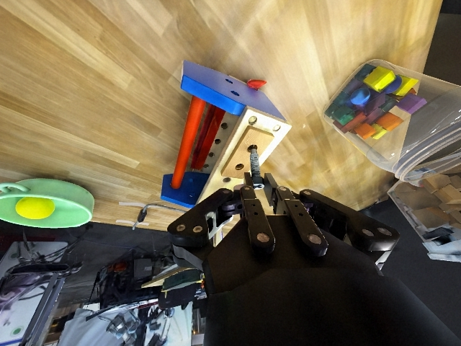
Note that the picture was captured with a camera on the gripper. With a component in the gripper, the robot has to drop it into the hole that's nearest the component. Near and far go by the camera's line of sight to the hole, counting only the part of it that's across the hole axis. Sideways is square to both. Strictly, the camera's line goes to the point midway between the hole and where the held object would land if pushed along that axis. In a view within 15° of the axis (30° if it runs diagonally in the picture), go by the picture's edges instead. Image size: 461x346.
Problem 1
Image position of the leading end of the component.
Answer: (253, 150)

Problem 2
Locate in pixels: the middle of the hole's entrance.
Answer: (252, 148)

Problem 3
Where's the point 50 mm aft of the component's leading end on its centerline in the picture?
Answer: (256, 186)

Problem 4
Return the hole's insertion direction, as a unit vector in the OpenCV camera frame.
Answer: [-0.19, -0.75, 0.63]

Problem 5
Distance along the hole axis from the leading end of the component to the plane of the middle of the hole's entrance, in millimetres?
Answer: 3.1 mm

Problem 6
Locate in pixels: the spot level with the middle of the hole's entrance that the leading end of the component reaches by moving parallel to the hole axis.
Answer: (252, 148)

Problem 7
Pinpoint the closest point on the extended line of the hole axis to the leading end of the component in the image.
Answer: (253, 150)

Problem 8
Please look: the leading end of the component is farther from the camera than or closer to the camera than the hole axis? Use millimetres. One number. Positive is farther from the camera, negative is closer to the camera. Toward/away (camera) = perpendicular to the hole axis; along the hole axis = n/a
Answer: 0.4

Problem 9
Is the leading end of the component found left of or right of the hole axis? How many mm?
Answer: Right, 0.5 mm

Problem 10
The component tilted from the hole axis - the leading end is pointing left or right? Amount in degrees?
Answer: Right, 16 degrees

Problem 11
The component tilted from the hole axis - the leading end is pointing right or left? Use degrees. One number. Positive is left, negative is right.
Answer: -16

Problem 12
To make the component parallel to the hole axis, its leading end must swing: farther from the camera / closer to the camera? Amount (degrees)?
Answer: Farther, 9 degrees
